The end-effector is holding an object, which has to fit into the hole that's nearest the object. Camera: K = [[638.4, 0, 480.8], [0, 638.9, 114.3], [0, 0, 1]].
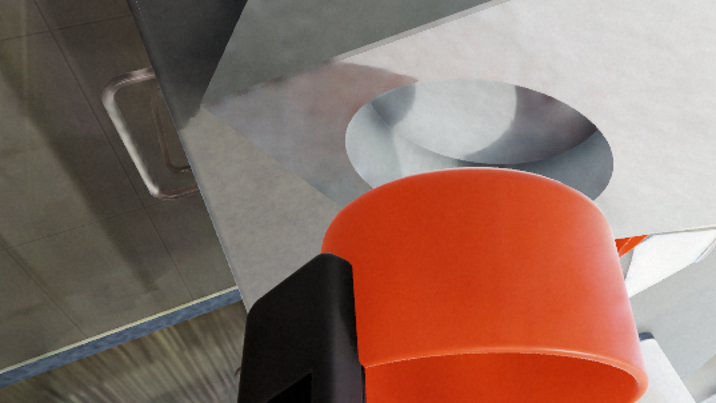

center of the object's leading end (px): (467,233)
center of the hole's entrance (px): (477,164)
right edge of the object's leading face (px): (598,232)
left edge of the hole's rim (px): (345,148)
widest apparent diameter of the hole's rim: 269 px
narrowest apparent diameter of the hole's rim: 146 px
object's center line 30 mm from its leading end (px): (473,383)
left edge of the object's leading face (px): (333,235)
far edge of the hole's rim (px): (470,224)
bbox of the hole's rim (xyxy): [346, 78, 613, 226]
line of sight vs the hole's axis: 58°
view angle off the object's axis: 63°
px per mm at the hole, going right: 4.2
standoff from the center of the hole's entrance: 21 mm
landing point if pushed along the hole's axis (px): (478,152)
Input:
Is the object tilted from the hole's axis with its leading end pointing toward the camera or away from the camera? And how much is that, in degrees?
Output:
away, 1°
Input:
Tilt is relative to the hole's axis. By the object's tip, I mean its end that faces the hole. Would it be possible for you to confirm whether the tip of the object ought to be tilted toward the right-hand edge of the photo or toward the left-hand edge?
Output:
It ought to be tilted toward the right-hand edge.
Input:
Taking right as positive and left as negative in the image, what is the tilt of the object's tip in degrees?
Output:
-8°
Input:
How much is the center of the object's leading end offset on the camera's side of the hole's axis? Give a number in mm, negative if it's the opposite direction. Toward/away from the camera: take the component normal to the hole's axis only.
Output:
5
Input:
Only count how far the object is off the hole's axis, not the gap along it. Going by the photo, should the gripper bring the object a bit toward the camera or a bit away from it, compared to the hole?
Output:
A bit away from the camera, 5 mm.
